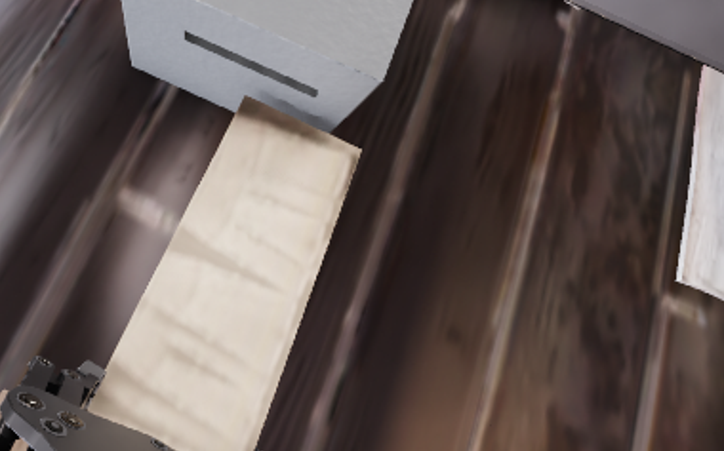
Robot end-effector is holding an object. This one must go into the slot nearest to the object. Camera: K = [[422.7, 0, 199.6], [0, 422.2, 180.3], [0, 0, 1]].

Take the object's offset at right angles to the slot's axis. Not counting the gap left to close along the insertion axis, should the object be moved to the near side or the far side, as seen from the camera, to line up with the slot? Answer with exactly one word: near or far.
near

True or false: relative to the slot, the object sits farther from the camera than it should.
True

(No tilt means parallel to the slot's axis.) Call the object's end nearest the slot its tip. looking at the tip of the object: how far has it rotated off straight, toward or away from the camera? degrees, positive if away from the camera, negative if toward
+6°

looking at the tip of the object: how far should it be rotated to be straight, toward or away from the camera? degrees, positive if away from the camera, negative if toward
-6°

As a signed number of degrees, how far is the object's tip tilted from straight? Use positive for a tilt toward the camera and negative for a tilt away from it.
-6°

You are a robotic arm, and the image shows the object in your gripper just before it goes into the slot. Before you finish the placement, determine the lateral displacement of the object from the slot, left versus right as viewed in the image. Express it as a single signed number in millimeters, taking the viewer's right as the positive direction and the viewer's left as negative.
+34 mm
